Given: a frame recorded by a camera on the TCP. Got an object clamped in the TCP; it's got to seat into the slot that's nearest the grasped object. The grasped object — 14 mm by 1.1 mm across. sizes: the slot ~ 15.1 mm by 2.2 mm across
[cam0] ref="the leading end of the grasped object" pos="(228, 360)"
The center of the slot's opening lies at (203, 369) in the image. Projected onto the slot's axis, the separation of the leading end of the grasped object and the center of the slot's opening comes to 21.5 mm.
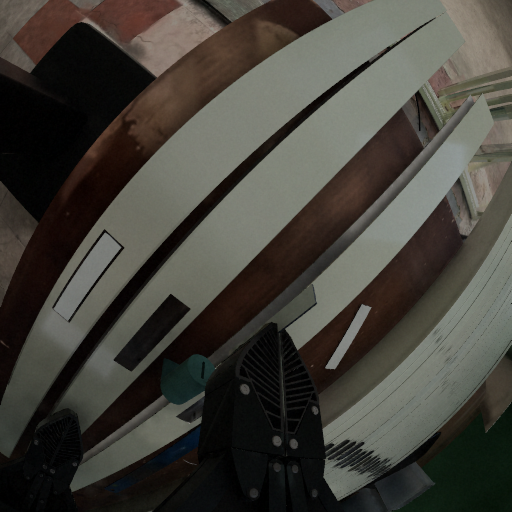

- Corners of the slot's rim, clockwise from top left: (202, 361), (205, 362), (203, 379), (200, 377)

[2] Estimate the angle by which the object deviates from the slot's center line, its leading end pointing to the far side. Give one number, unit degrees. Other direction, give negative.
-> 12

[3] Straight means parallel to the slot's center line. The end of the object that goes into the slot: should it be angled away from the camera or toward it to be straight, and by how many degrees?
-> Toward the camera, 12°
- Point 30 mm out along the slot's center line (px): (231, 348)
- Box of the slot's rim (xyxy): [200, 361, 205, 379]
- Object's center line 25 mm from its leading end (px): (251, 343)
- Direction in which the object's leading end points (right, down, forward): [-0.61, 0.65, 0.45]
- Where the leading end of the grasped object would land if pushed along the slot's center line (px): (208, 374)
